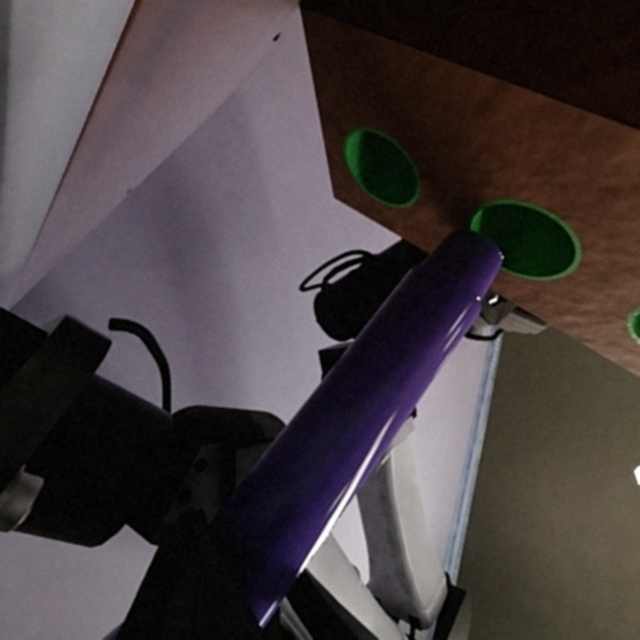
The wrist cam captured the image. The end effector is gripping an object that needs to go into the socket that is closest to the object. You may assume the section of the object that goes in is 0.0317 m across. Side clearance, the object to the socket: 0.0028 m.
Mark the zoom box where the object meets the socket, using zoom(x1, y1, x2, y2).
zoom(270, 80, 630, 440)
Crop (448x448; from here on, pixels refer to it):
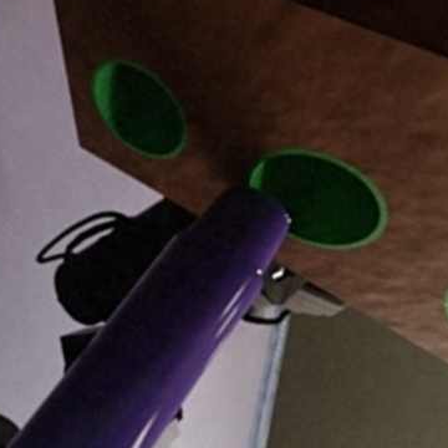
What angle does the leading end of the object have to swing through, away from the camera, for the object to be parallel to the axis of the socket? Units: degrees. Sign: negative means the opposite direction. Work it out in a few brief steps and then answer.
If it were straight, the object would be seen about 57° from end-on
It's seen about 57° from end-on
Its back end leans 57 - 57 = 0°
Final answer: 0
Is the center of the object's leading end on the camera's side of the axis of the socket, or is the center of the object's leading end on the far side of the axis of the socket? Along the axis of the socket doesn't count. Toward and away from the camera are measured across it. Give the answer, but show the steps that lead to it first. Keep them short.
Leading end at (254, 211), socket at (308, 202)
Gap along the axis ≈ 5.1 mm
Pushed straight in, it lands at (262, 199)
Its miss has a component of 19.8 px away from the camera
Scale that way ≈ 2.03 px/mm
Offset = 19.8 / 2.03 = 9.8 mm
Final answer: Far side
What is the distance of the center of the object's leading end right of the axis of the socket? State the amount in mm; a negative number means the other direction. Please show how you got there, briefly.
Leading end at (254, 211), socket at (308, 202)
Gap along the axis ≈ 5.1 mm
Pushed straight in, it lands at (262, 199)
Its miss has a component of 38.7 px left
Scale that way ≈ 3.32 px/mm
Offset = 38.7 / 3.32 = 11.7 mm
Final answer: -11.7
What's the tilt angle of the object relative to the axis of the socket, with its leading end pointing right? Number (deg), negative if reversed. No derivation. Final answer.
-1
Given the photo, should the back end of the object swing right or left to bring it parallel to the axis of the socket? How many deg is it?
1° left
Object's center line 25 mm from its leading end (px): (211, 268)
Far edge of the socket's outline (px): (284, 230)
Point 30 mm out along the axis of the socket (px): (252, 278)
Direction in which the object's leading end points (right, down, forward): [0.62, -0.77, 0.16]
